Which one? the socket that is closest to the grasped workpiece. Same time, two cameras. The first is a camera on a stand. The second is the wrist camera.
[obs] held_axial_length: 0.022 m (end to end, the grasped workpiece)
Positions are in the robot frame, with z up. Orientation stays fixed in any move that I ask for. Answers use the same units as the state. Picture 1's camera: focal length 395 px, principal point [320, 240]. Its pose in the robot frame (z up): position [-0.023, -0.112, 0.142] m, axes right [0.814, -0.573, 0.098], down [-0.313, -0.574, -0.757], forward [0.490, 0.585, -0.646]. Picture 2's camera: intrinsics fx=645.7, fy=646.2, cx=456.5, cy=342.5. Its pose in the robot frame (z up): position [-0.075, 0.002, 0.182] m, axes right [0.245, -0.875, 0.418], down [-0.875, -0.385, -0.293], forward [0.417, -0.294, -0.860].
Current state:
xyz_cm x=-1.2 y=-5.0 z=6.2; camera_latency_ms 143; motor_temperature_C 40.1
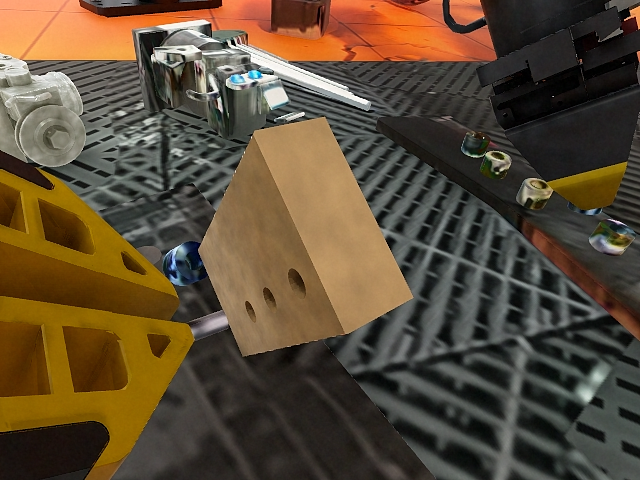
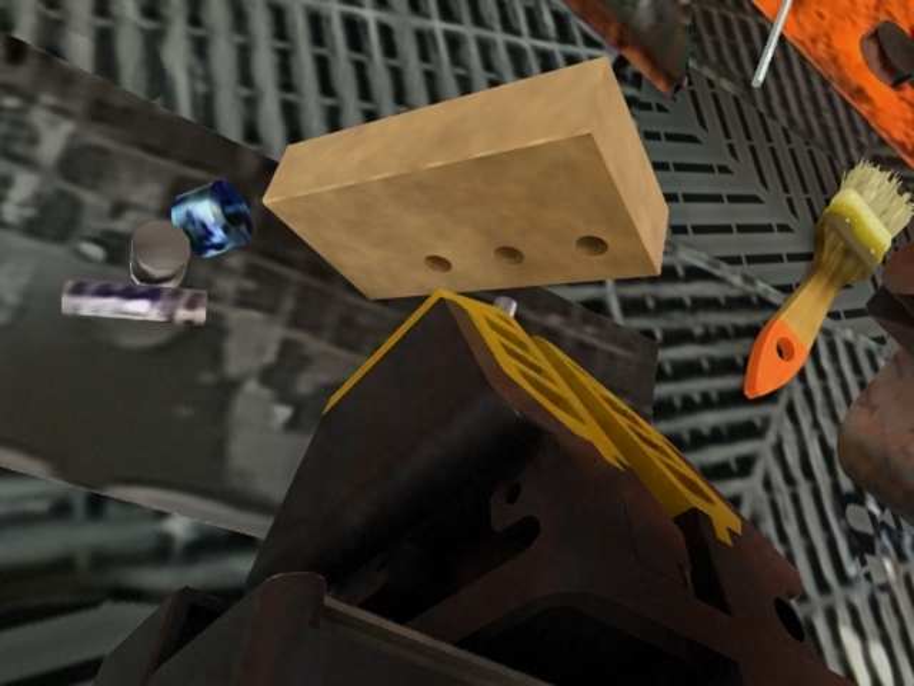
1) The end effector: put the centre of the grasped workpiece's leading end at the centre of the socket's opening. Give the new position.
x=0.2 y=-4.9 z=6.0
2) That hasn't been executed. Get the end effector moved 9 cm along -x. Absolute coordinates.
x=-10.2 y=-5.0 z=6.2
